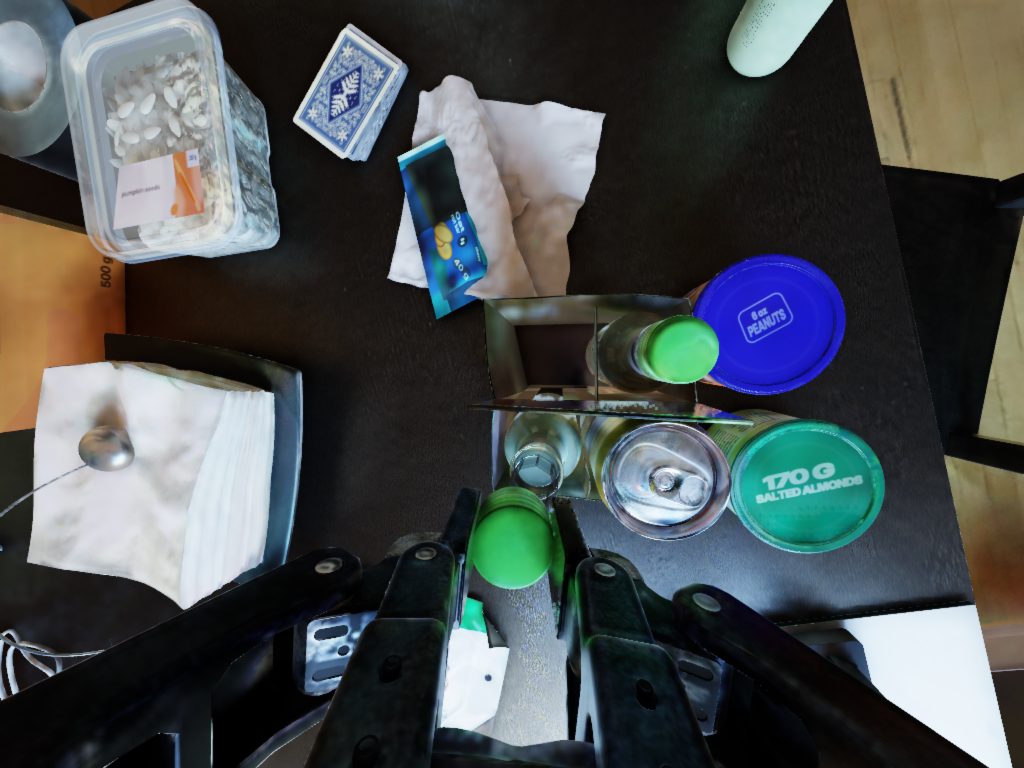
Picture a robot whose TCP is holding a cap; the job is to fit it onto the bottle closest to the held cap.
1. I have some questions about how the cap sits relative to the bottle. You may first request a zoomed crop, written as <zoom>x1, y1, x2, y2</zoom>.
<zoom>430, 410, 600, 580</zoom>
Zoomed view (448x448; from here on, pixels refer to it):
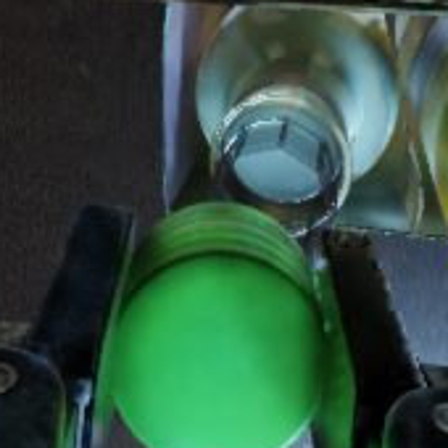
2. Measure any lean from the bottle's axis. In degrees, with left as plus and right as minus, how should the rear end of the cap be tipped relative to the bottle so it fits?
+7°
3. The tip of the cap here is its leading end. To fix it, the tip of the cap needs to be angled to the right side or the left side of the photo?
It needs to be angled to the right side.
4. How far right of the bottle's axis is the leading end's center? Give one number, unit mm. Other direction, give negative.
-4
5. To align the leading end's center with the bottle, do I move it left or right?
right
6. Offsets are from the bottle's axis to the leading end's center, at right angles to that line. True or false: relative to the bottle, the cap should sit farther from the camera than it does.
False
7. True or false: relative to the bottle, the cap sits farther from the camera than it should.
True
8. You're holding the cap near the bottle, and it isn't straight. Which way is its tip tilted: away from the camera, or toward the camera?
away
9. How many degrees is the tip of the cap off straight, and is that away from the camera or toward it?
6°, away from the camera
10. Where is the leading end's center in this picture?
(217, 297)
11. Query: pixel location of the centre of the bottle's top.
(271, 203)
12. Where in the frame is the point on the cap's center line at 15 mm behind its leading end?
(218, 351)
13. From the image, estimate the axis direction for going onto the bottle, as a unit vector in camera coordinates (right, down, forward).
[0.15, -0.07, 0.99]
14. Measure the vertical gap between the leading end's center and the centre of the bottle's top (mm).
23 mm
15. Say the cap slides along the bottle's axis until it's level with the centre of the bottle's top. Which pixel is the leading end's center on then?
(239, 227)
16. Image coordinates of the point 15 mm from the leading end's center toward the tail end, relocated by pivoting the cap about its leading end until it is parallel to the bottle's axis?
(198, 360)
